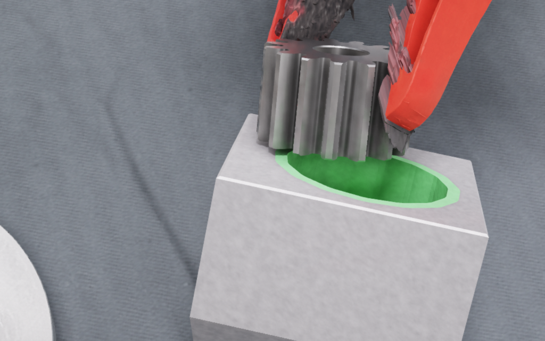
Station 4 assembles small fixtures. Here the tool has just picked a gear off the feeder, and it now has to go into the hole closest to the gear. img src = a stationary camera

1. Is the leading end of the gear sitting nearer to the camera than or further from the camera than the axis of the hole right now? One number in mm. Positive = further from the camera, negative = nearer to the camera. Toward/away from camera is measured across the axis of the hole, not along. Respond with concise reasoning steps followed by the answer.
Leading end at (331, 142), hole at (367, 173)
Gap along the axis ≈ 3.1 mm
Pushed straight in, it lands at (329, 153)
Its miss has a component of 11.2 px further from the camera
Scale that way ≈ 0.99 px/mm
Offset = 11.2 / 0.99 = 11.3 mm
Answer: 11.3
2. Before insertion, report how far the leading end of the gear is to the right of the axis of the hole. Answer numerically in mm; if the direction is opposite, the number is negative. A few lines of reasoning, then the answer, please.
Leading end at (331, 142), hole at (367, 173)
Gap along the axis ≈ 3.1 mm
Pushed straight in, it lands at (329, 153)
Its miss has a component of 41.2 px to the left
Scale that way ≈ 3.68 px/mm
Offset = 41.2 / 3.68 = 11.2 mm
Answer: -11.2
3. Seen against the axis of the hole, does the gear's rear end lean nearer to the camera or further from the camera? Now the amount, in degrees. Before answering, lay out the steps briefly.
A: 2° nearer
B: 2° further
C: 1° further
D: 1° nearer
If it were straight, the gear would be seen about 75° from end-on
It's seen about 77° from end-on
Its rear end leans 77 - 75 = 2° further from the camera, so its leading end points nearer to the camera
Answer: B
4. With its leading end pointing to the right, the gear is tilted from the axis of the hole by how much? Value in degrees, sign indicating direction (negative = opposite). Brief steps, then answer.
Leading end at (331, 142)
20 mm back along its center line: (339, 71)
If it were straight, that would be at (347, 72)
The difference has a component of 8.1 px to the left
At about 3.68 px/mm, that's 8.1 / 3.68 = 2.2 mm
Its rear end leans asin(2.2 / 20) = 6° that way, so its leading end points to the right
Answer: 6
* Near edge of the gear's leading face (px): (326, 160)
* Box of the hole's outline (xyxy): [287, 145, 447, 203]
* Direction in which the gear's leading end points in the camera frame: [-0.09, 0.96, 0.25]
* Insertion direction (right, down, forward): [-0.19, 0.94, 0.29]
